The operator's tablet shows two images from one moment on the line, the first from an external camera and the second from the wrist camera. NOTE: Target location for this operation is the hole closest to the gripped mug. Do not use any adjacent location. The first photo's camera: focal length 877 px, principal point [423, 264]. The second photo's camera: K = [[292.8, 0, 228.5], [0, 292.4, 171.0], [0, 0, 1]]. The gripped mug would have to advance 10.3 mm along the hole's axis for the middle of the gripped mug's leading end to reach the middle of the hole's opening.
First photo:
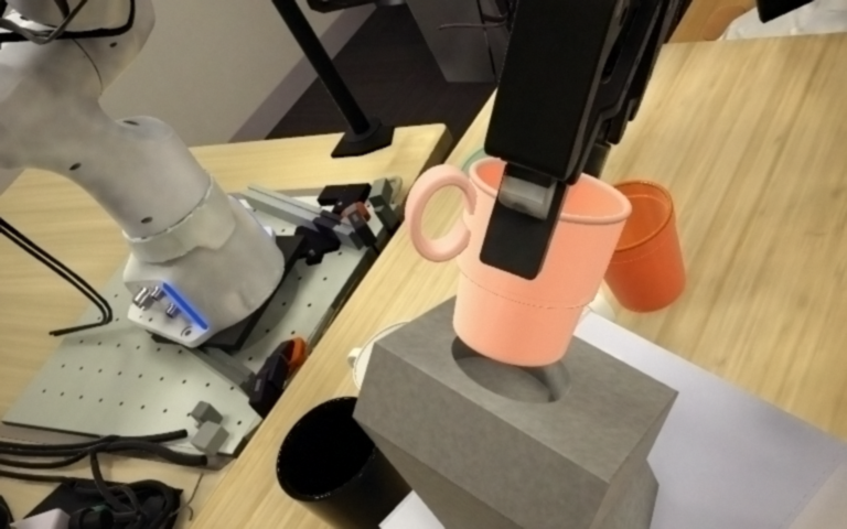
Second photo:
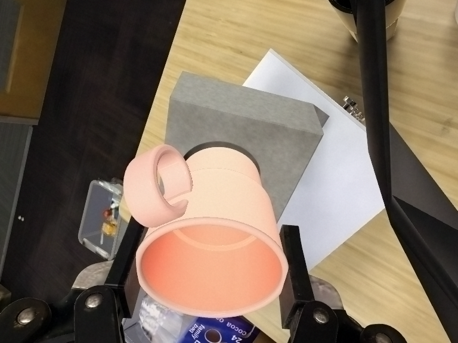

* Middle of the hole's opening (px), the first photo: [511, 363]
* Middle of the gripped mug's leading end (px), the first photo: [508, 337]
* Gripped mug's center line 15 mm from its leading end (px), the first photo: [517, 304]
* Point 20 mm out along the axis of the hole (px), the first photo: [527, 323]
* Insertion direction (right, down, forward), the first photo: [-0.27, 0.86, 0.44]
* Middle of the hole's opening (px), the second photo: [219, 175]
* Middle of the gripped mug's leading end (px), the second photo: [219, 180]
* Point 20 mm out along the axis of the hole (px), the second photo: [216, 197]
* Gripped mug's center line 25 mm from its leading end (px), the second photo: [217, 208]
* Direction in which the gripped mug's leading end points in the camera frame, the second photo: [0.03, -0.57, 0.82]
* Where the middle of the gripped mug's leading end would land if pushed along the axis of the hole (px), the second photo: [221, 169]
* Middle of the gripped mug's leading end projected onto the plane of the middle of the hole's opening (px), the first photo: [500, 357]
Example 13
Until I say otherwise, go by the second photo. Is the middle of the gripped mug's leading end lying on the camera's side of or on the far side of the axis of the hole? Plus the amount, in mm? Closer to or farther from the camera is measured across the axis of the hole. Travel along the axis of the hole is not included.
5.1 mm to the camera's side
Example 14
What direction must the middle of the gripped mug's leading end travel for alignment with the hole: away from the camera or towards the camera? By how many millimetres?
5.1 mm away
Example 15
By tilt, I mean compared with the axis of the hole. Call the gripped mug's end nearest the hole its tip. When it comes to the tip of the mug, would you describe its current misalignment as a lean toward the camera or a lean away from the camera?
Away
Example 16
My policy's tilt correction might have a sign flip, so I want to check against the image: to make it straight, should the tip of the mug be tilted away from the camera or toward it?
The tip should be tilted toward the camera.
